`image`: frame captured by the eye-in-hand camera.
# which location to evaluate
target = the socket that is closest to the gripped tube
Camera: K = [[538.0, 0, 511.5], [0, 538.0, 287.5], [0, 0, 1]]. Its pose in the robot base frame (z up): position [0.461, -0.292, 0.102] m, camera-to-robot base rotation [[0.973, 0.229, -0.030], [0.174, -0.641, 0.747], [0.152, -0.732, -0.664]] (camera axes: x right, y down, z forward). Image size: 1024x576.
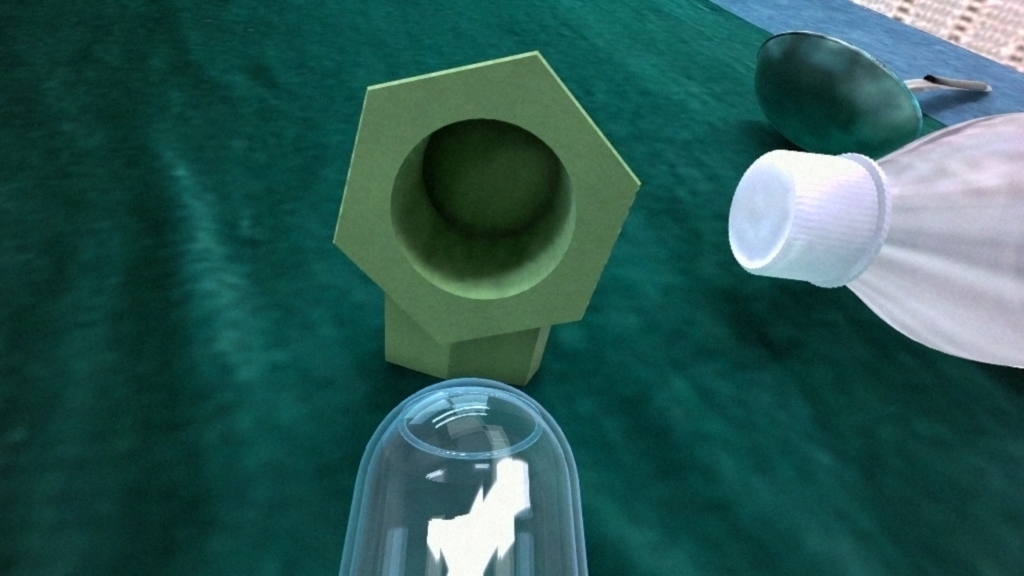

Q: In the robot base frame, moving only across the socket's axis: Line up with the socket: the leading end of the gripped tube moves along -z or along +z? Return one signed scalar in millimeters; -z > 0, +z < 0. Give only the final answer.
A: -11.3

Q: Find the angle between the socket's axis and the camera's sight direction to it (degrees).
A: 16

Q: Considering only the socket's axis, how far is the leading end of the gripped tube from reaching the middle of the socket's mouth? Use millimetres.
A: 20.9 mm

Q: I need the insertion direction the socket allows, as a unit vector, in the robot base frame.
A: [-0.12, 0.94, -0.32]

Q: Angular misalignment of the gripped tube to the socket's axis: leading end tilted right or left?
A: Left

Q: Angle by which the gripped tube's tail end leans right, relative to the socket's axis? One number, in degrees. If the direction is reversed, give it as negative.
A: 5

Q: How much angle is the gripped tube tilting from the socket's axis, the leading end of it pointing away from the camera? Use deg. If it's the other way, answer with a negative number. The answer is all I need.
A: -25

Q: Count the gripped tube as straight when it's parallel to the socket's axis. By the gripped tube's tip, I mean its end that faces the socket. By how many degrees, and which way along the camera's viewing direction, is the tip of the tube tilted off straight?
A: 25° toward the camera

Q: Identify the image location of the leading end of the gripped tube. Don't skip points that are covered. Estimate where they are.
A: (472,393)

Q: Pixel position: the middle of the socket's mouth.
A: (483,215)

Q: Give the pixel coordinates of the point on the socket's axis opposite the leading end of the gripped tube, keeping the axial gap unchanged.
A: (471,278)

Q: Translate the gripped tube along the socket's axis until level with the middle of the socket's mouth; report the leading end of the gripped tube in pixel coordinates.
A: (483,303)

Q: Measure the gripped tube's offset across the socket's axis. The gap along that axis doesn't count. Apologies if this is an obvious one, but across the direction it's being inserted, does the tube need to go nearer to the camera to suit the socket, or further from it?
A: nearer

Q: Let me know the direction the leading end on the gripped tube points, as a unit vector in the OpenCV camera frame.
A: [-0.01, -0.75, 0.66]
